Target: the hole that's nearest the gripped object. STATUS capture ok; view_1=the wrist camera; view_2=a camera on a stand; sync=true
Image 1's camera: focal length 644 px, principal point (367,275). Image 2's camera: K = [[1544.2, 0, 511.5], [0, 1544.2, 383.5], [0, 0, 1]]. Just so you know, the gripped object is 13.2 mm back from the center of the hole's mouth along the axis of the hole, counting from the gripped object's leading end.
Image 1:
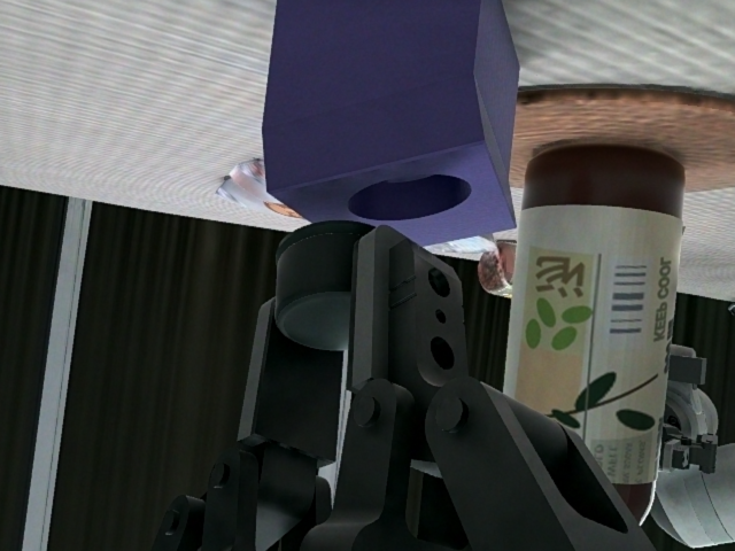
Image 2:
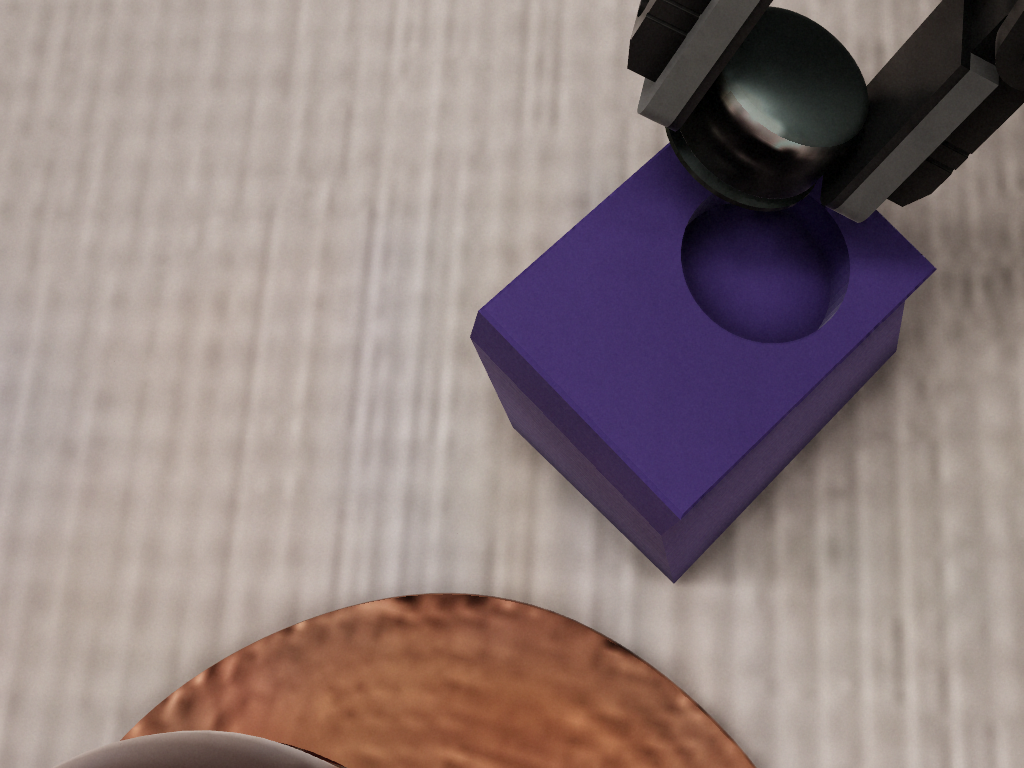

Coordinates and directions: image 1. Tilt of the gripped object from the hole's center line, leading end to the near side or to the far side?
far side

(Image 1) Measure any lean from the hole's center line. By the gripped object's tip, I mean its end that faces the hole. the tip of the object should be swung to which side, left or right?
left

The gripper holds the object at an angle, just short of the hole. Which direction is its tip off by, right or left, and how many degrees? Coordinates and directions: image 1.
Right, 3 degrees

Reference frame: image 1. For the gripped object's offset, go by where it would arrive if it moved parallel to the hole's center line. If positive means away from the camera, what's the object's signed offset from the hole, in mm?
-1.9 mm

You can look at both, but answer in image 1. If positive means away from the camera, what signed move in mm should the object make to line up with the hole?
+1.9 mm

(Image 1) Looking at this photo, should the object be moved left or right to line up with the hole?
It should be moved right.

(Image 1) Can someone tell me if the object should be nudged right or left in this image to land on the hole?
It should be nudged right.
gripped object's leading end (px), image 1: (338,258)
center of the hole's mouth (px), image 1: (409,199)
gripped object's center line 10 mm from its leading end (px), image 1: (339,294)
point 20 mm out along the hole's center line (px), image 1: (419,278)
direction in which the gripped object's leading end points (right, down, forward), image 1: [-0.03, -0.84, 0.54]
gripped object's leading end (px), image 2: (742,136)
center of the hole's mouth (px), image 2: (765,260)
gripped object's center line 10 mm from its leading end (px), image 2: (771,102)
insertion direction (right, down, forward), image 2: [-0.12, 0.26, 0.96]
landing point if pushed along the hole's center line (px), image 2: (723,167)
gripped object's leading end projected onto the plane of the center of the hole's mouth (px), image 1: (333,205)

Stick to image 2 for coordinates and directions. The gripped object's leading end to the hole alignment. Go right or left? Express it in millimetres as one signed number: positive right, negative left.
7.1

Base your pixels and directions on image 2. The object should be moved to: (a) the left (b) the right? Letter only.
b

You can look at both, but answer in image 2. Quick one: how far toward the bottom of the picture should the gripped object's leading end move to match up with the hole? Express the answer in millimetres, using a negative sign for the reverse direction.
17.2

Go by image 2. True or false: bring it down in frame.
True

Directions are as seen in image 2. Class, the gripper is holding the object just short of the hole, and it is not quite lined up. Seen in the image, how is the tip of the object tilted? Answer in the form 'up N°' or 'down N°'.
down 12°

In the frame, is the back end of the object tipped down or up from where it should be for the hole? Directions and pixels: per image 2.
up
